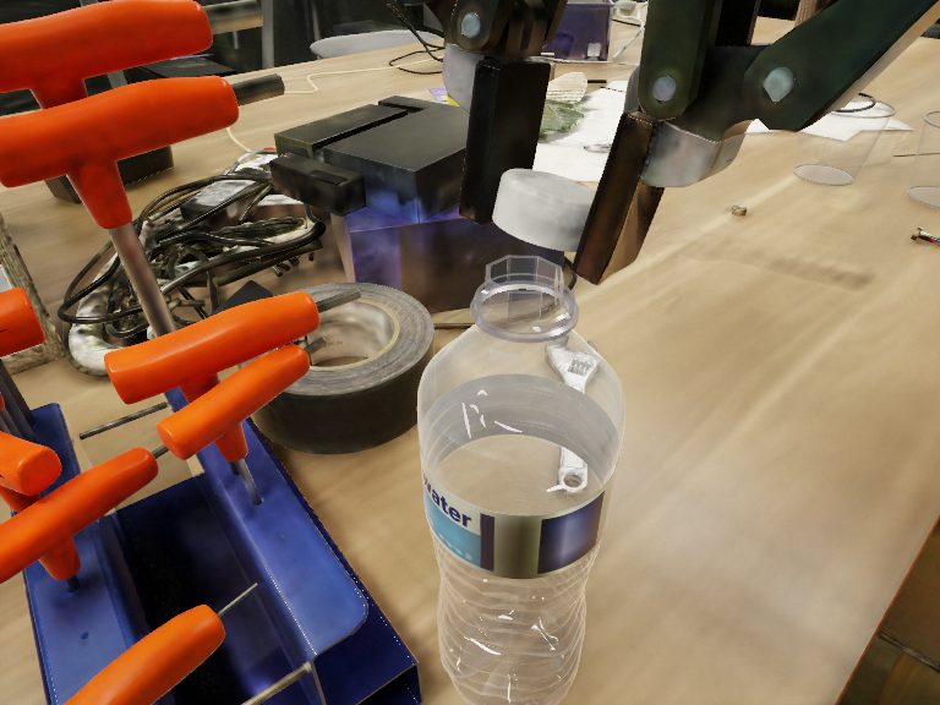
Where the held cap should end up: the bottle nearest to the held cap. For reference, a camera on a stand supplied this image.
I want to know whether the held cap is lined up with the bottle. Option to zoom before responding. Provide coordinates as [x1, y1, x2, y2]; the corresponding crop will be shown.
[430, 160, 630, 360]
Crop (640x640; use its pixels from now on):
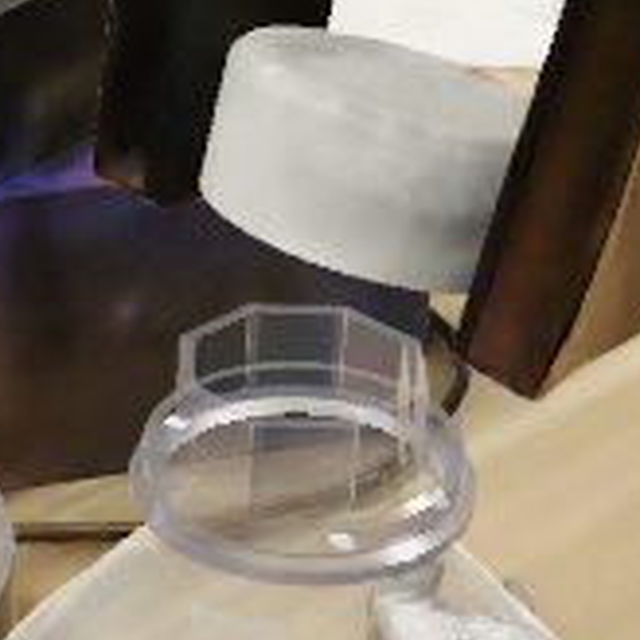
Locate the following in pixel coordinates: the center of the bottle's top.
(302, 363)
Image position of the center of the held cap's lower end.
(364, 223)
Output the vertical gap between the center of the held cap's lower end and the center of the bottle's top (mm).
14 mm
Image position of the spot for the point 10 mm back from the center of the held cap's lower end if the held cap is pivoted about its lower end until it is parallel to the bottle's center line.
(375, 99)
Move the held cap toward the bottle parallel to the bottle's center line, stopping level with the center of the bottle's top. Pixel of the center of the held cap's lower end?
(352, 381)
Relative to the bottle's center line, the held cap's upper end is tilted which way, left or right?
Right
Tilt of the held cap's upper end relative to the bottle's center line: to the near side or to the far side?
Far side
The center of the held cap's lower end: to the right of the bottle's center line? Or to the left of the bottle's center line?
Right
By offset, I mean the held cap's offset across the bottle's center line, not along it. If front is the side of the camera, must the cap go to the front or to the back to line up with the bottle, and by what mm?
To the back, 3 mm.
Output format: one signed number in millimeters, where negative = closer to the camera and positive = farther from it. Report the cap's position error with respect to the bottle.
-3
